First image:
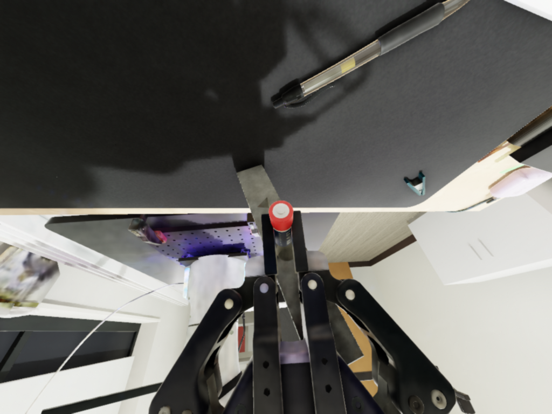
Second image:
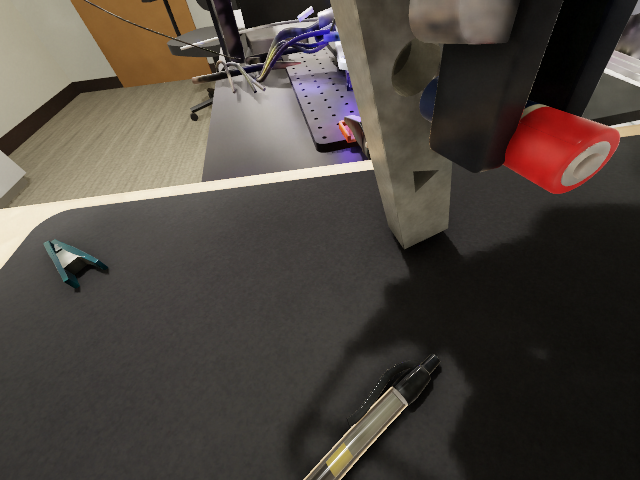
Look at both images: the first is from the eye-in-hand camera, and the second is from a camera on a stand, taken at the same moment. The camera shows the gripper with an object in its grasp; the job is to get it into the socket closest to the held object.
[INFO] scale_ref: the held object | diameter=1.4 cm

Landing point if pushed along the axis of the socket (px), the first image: [283, 244]
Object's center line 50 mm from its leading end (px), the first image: [280, 210]
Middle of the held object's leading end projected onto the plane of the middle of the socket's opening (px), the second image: [417, 84]
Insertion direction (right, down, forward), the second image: [-0.30, -0.73, 0.62]
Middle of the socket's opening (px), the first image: [286, 250]
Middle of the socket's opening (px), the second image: [415, 68]
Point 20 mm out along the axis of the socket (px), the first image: [286, 240]
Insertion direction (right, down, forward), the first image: [0.08, 0.57, 0.82]
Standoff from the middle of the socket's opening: 12.6 mm

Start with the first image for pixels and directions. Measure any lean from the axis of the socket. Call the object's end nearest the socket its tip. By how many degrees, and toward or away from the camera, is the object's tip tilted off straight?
6 degrees, away from the camera.
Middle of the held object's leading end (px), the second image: [437, 97]

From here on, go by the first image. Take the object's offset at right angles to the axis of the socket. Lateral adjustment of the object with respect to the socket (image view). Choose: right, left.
Right

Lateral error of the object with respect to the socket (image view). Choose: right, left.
Left
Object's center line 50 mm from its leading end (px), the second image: [587, 166]

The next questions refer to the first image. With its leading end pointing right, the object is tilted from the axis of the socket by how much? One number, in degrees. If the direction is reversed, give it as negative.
-1

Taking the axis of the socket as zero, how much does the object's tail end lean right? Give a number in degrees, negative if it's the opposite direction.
1

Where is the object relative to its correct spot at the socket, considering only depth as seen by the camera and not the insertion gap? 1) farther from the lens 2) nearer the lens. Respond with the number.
1

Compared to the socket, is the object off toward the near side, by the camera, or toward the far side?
Toward the far side, 5.3 mm.
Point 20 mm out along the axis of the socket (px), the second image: [450, 89]
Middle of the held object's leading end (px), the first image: [283, 238]
